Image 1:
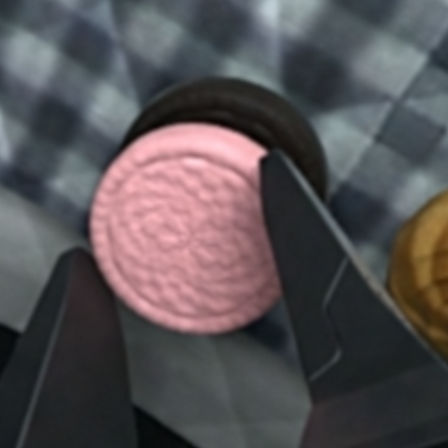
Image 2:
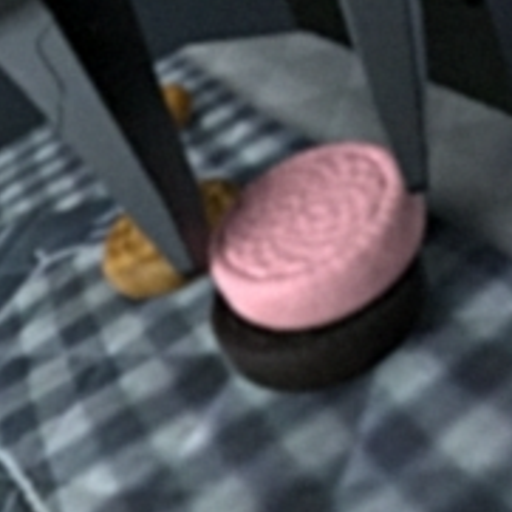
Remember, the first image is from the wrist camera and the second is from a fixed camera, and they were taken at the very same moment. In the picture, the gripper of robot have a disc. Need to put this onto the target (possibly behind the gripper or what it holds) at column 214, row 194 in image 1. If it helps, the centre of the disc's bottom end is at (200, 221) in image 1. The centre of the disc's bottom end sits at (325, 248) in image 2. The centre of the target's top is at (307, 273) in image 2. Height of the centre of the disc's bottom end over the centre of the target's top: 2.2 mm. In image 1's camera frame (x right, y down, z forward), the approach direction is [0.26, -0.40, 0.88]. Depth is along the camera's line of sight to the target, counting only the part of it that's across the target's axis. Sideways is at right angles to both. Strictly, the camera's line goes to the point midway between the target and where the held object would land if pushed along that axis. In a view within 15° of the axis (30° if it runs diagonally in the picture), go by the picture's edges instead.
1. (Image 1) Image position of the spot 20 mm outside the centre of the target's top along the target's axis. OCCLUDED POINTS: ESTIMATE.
(190, 244)
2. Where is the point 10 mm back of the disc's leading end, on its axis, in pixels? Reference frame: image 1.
(189, 241)
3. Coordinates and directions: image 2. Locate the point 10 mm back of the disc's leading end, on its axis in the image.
(302, 208)
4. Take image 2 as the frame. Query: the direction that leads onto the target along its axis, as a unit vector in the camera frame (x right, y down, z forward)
[0.40, 0.84, 0.36]
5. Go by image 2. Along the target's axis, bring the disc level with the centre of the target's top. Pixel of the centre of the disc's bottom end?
(329, 257)
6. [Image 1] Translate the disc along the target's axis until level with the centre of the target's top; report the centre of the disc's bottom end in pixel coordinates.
(203, 216)
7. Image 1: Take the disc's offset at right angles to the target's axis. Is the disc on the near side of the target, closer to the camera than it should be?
No
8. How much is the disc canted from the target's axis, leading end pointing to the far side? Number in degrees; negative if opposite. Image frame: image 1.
5
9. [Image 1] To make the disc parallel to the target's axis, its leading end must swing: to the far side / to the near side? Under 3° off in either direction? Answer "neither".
Near side
